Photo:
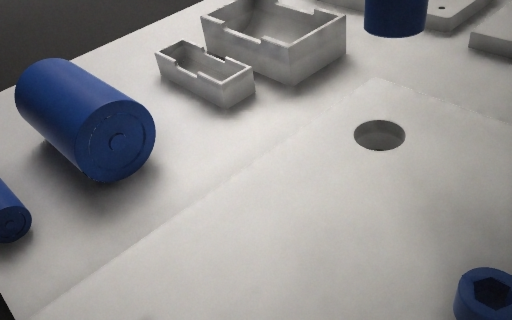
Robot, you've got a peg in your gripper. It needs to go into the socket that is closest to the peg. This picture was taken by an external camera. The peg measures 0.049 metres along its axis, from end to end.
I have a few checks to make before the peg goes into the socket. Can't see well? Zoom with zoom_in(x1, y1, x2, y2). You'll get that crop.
zoom_in(212, 0, 512, 300)
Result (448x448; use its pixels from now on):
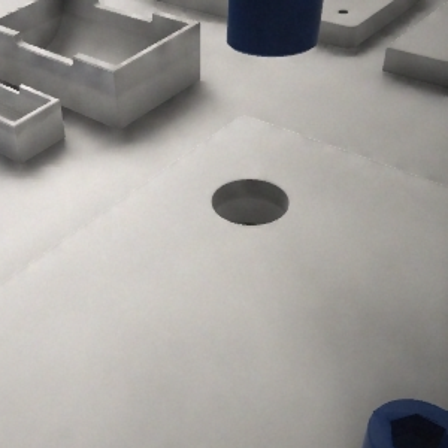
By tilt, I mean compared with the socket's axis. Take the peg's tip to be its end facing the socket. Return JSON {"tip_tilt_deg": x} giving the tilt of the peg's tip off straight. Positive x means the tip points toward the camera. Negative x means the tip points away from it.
{"tip_tilt_deg": 7}
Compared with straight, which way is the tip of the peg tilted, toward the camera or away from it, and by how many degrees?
Toward the camera, 7°
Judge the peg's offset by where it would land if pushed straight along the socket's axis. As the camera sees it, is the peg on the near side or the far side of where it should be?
the near side
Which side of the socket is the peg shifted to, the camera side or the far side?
The camera side, 6 mm.
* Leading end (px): (271, 42)
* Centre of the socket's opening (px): (249, 201)
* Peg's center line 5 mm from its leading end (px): (273, 15)
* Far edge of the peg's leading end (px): (271, 29)
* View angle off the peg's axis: 72 deg
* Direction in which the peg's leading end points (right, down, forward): [0.08, 0.83, 0.56]
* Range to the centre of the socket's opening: 16.3 cm
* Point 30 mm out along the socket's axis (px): (256, 83)
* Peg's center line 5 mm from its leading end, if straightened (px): (273, 16)
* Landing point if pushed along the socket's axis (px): (259, 218)
